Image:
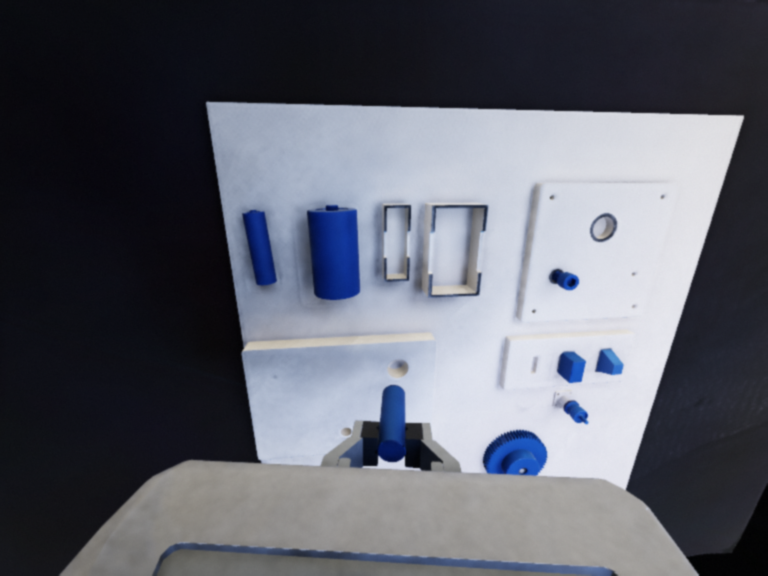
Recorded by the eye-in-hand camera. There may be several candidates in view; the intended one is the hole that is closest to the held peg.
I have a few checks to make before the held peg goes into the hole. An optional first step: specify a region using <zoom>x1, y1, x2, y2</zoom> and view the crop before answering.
<zoom>320, 320, 490, 490</zoom>
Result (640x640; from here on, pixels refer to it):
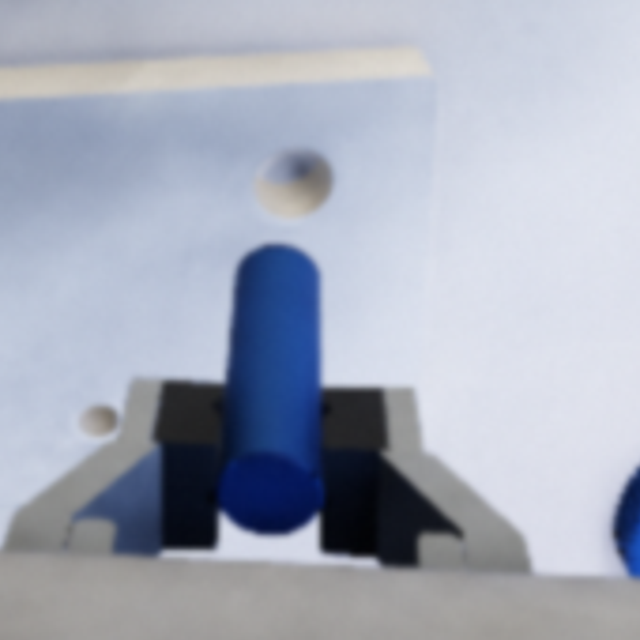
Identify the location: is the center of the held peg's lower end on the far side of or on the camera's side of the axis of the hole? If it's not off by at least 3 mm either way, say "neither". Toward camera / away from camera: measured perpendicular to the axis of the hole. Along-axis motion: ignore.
Camera's side
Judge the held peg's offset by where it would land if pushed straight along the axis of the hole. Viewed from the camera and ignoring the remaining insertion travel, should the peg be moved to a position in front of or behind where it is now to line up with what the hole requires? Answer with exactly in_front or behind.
behind
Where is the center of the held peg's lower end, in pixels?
(277, 278)
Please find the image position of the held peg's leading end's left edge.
(236, 285)
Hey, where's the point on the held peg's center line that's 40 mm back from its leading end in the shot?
(271, 447)
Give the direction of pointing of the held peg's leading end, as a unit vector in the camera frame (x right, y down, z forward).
[0.05, -0.33, 0.94]
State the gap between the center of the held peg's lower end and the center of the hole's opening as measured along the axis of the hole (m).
0.040 m
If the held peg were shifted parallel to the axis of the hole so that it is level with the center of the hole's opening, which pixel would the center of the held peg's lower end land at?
(250, 162)
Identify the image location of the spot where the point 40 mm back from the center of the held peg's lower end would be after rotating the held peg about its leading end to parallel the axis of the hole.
(316, 444)
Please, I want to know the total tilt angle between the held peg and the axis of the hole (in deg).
10 deg
